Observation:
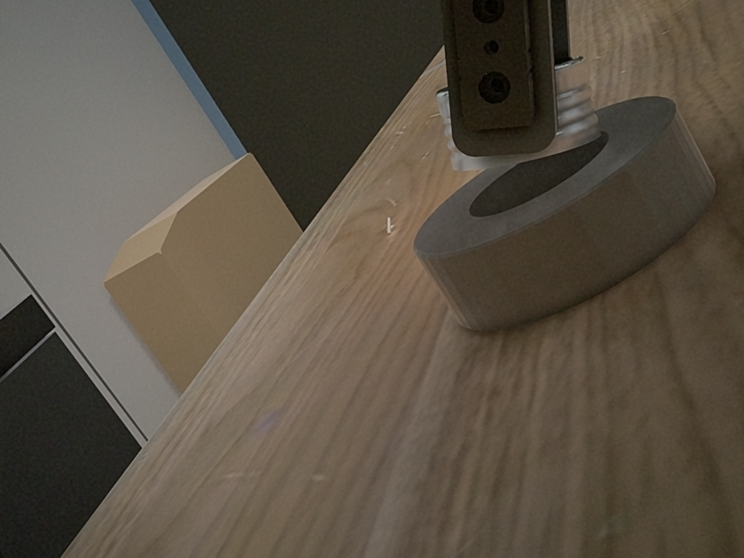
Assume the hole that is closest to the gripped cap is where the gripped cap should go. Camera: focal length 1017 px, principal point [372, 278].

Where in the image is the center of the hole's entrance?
[537, 173]

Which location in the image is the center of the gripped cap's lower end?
[525, 151]

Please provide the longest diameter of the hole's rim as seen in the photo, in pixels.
159

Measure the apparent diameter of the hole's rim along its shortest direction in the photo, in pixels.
38

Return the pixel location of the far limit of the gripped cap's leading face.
[519, 143]

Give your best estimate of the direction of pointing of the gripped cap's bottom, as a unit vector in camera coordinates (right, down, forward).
[0.24, 0.95, 0.21]

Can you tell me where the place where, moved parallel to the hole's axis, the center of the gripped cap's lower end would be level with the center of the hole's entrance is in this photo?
[538, 173]

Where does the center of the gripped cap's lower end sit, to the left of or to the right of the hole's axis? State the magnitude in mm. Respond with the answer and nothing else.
0.2 mm right

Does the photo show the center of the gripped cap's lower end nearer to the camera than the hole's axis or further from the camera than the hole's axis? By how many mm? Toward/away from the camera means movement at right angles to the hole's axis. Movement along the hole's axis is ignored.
0.2 mm nearer

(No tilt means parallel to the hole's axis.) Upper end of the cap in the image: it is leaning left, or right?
right

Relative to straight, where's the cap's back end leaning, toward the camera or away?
It's leaning away from the camera.

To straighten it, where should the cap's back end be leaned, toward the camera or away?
It should be leaned toward the camera.

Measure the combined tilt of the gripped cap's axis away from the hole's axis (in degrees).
18
